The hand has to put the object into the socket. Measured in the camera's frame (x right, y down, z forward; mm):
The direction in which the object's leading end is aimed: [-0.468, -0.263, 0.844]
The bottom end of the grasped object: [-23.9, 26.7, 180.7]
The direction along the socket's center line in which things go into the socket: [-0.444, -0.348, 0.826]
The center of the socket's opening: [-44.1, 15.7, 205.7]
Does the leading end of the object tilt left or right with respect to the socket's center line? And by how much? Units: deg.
left, 2°

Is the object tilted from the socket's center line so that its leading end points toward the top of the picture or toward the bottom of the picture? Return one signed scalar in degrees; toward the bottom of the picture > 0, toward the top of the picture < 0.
5

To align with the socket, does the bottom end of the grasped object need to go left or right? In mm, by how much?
left, 5.9 mm
